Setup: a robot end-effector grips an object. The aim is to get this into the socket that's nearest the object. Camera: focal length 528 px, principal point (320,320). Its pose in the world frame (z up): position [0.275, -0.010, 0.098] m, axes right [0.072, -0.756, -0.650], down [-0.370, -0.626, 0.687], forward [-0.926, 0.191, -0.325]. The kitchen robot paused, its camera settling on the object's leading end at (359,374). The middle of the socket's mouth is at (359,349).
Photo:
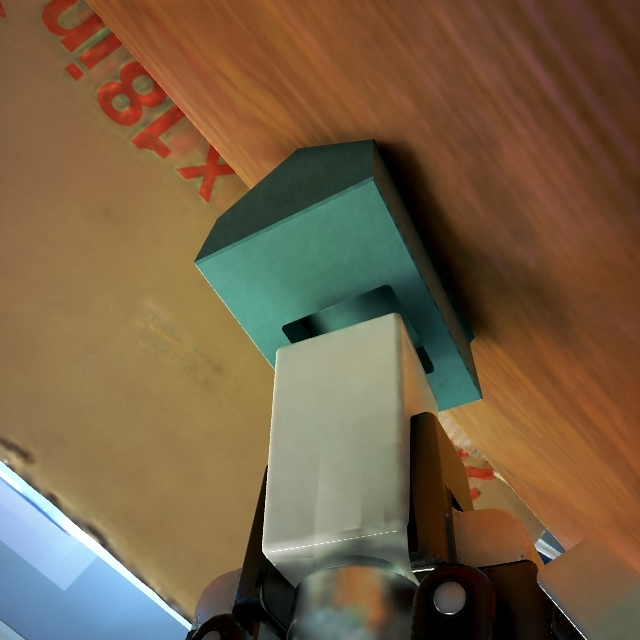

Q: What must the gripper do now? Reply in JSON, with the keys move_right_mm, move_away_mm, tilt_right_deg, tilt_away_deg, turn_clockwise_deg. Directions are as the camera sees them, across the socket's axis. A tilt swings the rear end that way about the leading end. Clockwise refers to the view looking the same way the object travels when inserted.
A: {"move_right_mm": -0.1, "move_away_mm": 5.3, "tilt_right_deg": -1, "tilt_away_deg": -1, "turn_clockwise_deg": -5}

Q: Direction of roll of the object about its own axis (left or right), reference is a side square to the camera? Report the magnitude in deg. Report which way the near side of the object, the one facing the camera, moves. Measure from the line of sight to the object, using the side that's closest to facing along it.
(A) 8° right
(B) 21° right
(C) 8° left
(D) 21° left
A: D

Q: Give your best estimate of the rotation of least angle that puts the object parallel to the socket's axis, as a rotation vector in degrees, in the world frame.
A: [-1, 1, 1]

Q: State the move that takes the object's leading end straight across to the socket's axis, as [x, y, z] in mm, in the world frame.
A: [-4.4, -2.1, 1.9]

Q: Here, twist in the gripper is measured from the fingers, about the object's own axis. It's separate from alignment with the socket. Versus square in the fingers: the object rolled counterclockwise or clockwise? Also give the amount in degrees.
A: clockwise, 6°

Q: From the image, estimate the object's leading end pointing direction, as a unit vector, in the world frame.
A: [-0.51, 0.48, -0.71]
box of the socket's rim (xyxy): [279, 282, 436, 404]
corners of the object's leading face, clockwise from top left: (274,347), (398,308), (438,401), (326,429)
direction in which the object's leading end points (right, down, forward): [0.06, -0.60, 0.80]
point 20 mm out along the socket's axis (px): (358,394)
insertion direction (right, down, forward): [0.08, -0.58, 0.81]
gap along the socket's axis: 18 mm
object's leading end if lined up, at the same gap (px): (358,388)
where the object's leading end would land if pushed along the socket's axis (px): (360,335)
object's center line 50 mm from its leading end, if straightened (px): (354,540)
